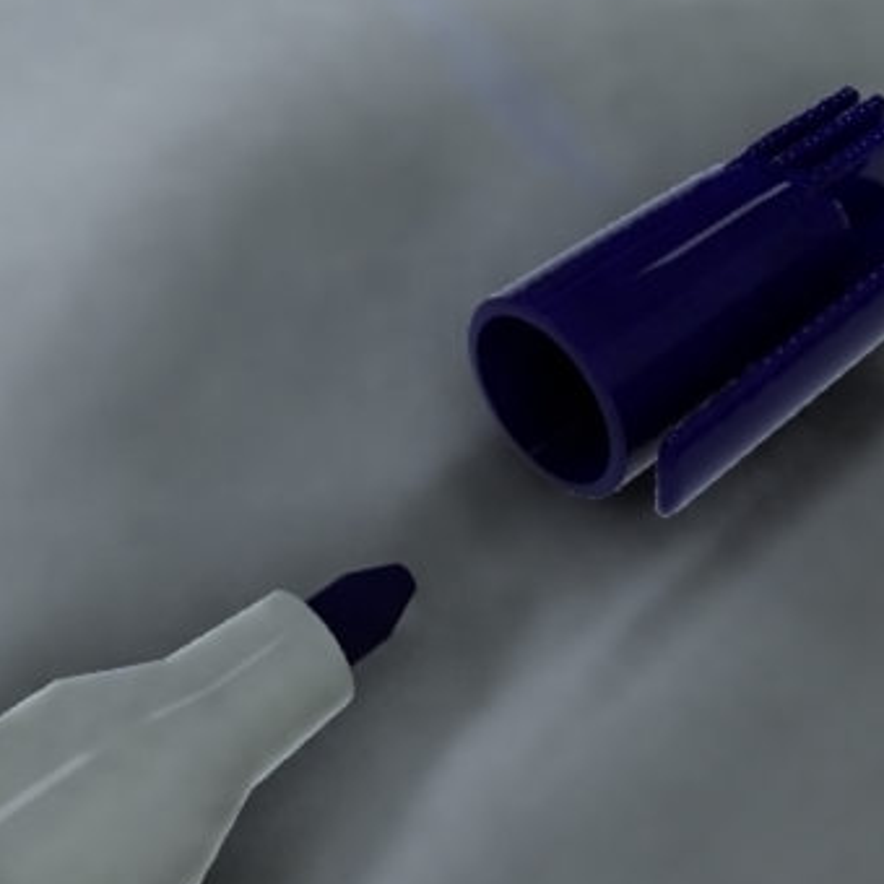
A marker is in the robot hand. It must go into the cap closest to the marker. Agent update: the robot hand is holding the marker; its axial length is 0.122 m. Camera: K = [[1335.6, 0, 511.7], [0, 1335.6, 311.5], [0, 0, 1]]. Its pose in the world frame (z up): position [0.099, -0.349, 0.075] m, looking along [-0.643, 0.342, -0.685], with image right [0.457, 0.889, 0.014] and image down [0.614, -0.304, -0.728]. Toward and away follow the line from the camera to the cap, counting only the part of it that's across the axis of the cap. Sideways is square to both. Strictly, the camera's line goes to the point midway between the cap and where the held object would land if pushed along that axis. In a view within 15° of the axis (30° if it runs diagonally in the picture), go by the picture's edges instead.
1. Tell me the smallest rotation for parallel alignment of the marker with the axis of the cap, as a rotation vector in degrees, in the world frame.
[5, 1, -4]
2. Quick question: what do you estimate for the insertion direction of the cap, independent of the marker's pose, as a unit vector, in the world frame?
[-0.27, 0.96, 0.00]
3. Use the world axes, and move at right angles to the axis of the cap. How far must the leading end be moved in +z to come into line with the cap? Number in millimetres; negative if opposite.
-2.7
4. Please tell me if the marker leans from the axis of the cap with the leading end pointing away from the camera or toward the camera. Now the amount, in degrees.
away, 6.1°
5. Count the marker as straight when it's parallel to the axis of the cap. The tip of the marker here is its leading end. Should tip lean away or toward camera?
toward
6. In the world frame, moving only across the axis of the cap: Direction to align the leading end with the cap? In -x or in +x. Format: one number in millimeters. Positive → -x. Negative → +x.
6.3
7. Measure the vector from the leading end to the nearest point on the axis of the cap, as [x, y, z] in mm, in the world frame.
[-6.3, -1.7, -2.7]
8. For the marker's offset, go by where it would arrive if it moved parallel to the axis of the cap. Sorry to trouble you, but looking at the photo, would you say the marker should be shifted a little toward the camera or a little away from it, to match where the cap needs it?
away
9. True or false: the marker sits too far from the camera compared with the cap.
False
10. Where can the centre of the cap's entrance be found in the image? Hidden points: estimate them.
(540, 401)
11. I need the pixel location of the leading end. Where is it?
(410, 573)
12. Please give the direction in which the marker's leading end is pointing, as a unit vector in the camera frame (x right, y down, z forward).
[0.69, -0.43, 0.59]
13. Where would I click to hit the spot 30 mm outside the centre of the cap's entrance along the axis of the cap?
(158, 660)
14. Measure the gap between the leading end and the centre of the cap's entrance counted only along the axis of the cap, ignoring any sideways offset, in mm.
16.7 mm
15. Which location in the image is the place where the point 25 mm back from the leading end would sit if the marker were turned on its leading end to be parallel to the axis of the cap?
(12, 859)
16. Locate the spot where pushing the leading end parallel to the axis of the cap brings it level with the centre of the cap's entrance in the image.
(612, 428)
